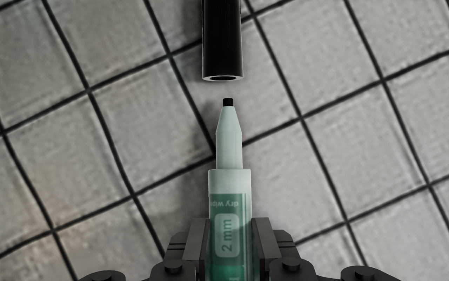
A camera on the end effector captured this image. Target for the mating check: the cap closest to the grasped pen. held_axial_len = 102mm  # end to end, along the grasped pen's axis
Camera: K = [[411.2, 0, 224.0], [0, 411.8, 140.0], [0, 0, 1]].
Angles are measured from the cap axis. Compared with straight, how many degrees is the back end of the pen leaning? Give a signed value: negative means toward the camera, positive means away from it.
-7°
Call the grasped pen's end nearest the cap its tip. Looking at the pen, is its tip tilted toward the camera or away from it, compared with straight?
away
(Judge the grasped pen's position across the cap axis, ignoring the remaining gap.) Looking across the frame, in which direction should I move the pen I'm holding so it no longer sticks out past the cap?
To the left.
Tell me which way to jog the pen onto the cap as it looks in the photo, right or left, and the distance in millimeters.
Left, 1.8 millimeters
